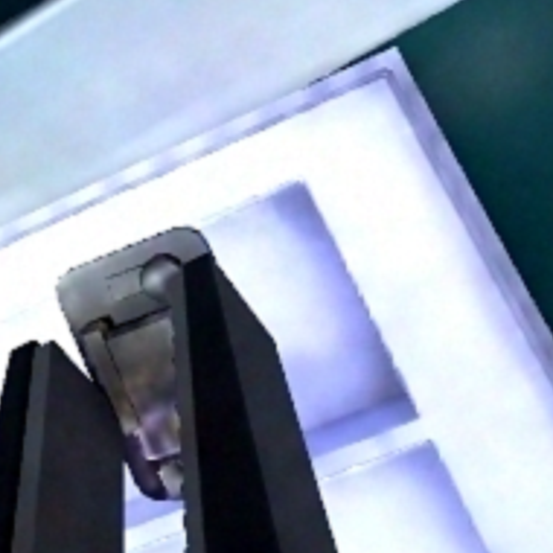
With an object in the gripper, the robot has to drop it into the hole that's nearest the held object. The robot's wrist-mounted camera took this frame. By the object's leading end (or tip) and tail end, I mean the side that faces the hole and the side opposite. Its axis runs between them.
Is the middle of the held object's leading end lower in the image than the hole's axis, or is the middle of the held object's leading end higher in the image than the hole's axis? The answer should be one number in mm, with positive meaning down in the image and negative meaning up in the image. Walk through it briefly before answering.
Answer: Leading end at (171, 363), hole at (258, 338)
Gap along the axis ≈ 55.7 mm
Pushed straight in, it lands at (232, 285)
Its miss has a component of 51.3 px up in the image
Scale that way ≈ 4.62 px/mm
Offset = 51.3 / 4.62 = 11.1 mm
=> -11.1
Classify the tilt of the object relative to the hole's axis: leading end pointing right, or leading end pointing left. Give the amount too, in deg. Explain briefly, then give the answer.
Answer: Leading end at (171, 363)
10 mm back along its center line: (157, 385)
If it were straight, that would be at (156, 384)
The difference has a component of 1.4 px right
At about 6.61 px/mm, that's 1.4 / 6.61 = 0.2 mm
Its tail end leans asin(0.2 / 10) = 1° that way, so its leading end points left
=> Left, 1°
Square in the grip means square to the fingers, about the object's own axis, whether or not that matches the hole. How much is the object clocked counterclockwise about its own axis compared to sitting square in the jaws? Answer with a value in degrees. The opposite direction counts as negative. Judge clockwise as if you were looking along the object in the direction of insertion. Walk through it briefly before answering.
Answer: Across its leading end, its midline runs from (122, 247) to (220, 480)
Square in the fingers, that would run from (112, 252) to (231, 476)
So it's rolled about 5° clockwise
=> -5
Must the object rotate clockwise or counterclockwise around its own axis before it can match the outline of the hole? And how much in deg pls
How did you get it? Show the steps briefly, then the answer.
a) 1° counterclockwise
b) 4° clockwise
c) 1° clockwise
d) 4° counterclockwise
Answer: Across its leading end, its midline runs from (122, 247) to (220, 480)
Matched to the hole, that would run from (115, 250) to (227, 477)
So it's rolled about 4° clockwise
=> d
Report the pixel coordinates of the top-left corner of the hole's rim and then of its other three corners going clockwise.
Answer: (106, 265), (301, 173), (421, 417), (217, 495)
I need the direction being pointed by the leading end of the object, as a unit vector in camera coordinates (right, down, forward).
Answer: [0.23, -0.10, 0.97]
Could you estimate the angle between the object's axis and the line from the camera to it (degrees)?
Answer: 22°
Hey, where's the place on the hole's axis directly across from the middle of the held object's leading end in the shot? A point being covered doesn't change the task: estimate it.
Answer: (207, 436)
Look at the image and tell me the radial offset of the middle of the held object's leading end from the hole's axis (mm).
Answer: 12.5 mm
